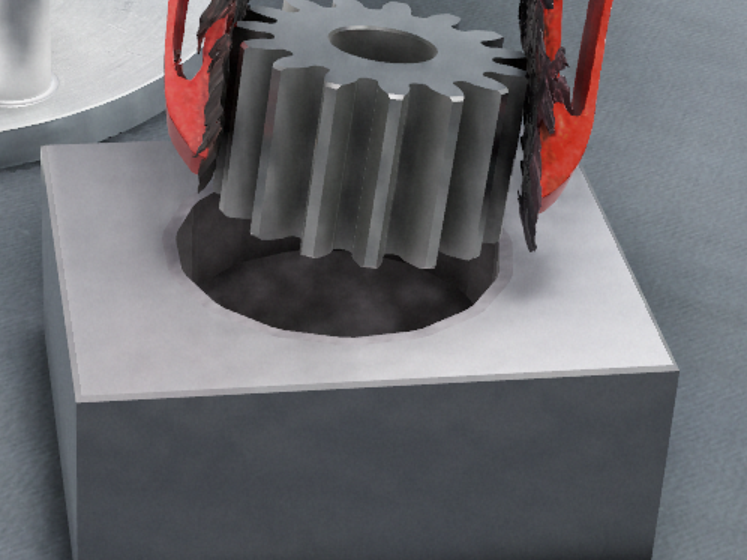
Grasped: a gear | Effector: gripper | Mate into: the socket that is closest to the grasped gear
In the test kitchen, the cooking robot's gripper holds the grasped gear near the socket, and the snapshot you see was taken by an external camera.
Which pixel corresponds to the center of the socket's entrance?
(338, 246)
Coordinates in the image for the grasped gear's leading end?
(357, 209)
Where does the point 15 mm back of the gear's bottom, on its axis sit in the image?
(372, 113)
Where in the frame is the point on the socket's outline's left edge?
(175, 236)
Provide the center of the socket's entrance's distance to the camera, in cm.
37.6 cm
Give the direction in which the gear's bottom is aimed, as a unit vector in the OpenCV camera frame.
[-0.13, 0.90, 0.42]
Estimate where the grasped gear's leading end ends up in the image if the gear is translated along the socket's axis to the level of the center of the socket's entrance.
(355, 235)
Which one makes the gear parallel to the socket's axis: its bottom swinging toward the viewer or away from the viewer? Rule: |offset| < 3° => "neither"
away
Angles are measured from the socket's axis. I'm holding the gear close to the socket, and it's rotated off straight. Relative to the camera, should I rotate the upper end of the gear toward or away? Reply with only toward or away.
toward
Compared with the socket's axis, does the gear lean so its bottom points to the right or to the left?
left
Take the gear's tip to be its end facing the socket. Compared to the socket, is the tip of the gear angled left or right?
Left.
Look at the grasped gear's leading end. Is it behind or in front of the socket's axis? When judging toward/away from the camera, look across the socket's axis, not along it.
behind
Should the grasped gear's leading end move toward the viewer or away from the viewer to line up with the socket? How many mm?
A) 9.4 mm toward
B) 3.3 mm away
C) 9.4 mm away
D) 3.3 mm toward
D
